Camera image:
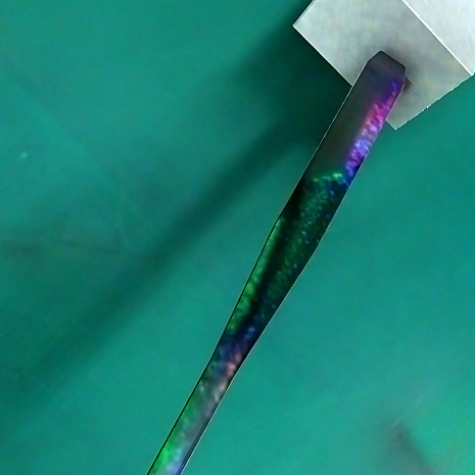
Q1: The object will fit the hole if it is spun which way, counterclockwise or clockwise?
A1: clockwise
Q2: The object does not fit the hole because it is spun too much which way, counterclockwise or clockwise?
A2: counterclockwise
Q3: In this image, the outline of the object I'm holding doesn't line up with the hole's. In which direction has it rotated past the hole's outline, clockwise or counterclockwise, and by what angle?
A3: Counterclockwise, 10°.
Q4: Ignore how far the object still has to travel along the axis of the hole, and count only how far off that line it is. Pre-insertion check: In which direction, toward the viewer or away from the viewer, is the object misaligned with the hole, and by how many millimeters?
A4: Toward the viewer, 4 mm
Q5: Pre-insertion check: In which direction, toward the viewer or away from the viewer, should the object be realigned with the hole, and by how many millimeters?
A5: Away from the viewer, 4 mm
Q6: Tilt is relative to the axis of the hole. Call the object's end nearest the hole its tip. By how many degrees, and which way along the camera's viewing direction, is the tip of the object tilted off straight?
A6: 4° toward the camera
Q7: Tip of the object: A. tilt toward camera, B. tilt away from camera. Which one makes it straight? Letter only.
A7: B
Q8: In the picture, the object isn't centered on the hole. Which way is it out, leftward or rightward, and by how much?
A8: Leftward, 3 mm
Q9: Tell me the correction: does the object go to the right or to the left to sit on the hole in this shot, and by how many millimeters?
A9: To the right, 3 millimeters
